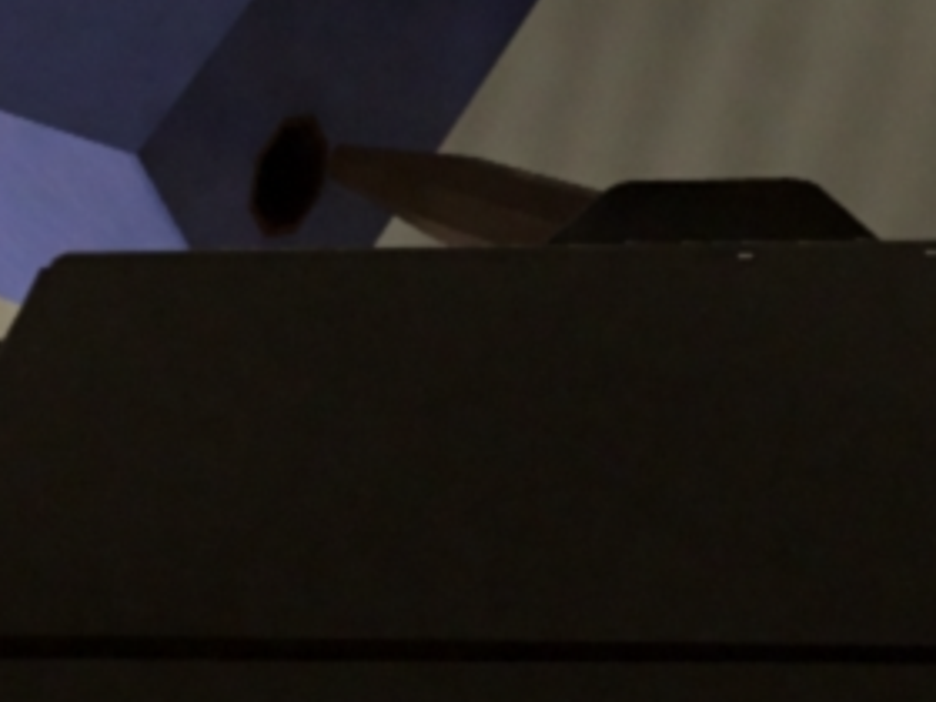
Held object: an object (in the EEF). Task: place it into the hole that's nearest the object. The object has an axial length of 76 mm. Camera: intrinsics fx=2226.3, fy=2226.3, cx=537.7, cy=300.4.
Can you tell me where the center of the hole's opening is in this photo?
[289, 176]
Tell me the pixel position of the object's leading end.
[337, 160]
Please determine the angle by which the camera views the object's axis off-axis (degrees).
52
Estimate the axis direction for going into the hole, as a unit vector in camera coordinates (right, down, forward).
[-0.85, -0.28, 0.44]
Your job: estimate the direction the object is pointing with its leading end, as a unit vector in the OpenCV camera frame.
[-0.80, -0.27, 0.54]
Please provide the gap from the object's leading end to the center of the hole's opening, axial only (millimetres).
2.4
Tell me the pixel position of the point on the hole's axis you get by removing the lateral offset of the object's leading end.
[314, 184]
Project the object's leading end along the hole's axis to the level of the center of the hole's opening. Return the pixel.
[312, 153]
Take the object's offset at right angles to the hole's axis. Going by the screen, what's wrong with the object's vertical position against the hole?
It's high
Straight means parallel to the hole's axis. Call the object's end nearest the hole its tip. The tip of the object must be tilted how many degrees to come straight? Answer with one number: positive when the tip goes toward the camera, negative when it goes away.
+6°
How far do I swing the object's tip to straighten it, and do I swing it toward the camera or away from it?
6°, toward the camera
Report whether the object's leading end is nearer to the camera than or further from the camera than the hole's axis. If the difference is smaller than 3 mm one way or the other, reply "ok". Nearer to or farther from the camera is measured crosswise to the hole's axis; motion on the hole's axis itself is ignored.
ok
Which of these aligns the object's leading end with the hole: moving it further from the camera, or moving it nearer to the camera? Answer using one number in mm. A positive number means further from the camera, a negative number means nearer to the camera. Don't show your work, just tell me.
-2.1
